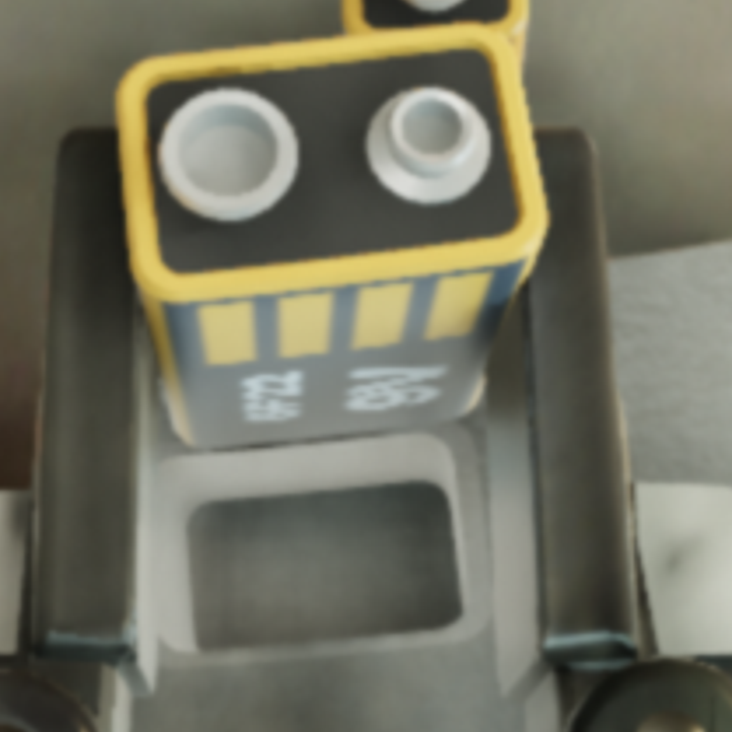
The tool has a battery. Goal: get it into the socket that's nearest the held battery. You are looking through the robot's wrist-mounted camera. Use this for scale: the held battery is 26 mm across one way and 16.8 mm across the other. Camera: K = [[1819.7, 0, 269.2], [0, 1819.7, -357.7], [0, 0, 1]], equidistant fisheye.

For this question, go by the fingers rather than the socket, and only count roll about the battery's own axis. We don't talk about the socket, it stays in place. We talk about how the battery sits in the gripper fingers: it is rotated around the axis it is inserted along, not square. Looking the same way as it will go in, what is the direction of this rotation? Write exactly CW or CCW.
CCW
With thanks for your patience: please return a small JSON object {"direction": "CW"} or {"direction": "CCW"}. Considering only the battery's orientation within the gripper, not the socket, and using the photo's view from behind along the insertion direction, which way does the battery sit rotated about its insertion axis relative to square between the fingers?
{"direction": "CCW"}
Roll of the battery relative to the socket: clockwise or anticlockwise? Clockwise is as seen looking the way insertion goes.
anticlockwise
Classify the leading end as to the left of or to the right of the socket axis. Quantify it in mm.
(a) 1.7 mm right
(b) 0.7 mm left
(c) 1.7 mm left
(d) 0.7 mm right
a
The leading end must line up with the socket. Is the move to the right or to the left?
left
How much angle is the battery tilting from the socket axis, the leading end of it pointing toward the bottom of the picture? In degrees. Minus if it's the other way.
2
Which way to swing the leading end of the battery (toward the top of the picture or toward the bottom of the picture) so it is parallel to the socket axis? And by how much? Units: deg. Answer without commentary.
up, 2°
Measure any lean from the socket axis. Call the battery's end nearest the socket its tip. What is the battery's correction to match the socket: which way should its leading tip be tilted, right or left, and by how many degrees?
Right, 4 degrees
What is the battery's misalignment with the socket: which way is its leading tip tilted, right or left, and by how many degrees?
Left, 4 degrees
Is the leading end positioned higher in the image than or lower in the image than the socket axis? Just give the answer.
higher
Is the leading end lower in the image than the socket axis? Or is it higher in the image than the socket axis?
higher
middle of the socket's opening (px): (304,543)
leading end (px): (318,343)
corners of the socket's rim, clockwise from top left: (142,458), (449,428), (473,625), (156,654)
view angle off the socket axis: 8°
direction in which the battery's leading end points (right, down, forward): [0.01, 0.61, 0.79]
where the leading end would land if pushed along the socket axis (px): (323,361)
